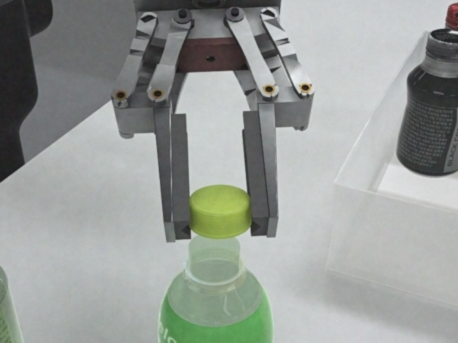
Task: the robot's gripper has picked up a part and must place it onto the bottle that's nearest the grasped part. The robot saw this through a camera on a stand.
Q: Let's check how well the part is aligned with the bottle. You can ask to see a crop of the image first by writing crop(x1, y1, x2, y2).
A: crop(160, 140, 280, 260)
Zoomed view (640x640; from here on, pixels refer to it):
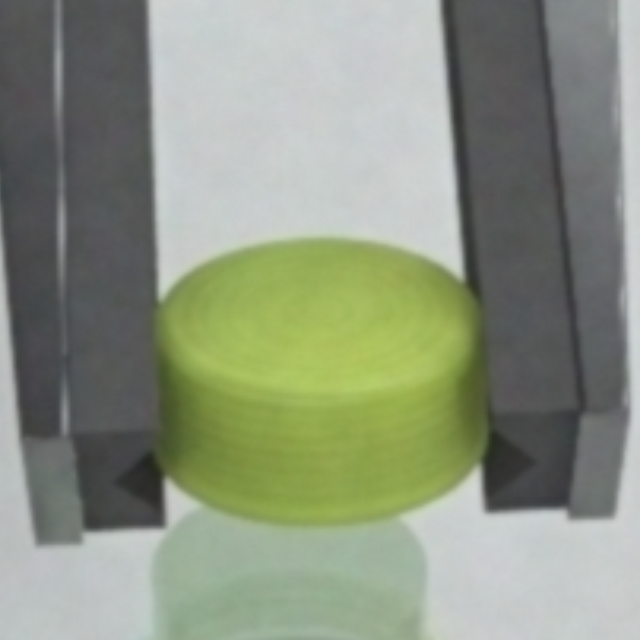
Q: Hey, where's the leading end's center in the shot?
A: (319, 434)
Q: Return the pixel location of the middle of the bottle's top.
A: (289, 570)
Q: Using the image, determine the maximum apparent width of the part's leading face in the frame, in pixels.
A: 337 px
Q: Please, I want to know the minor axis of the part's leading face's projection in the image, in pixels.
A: 178 px
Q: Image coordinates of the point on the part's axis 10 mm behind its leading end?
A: (317, 339)
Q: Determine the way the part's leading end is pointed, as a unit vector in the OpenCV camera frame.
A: [0.01, 0.89, 0.47]
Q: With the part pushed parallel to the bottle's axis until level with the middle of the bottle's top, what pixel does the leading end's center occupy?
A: (321, 557)
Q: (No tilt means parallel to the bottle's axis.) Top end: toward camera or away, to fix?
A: toward
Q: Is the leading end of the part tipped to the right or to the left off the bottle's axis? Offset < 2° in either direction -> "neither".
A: neither
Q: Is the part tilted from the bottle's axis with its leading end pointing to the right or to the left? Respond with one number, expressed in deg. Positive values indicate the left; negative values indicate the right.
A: -0.5
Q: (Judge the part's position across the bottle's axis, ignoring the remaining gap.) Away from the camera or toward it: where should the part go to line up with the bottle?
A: Toward it
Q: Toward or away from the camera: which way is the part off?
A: Away from the camera
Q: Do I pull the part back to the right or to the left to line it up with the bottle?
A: left
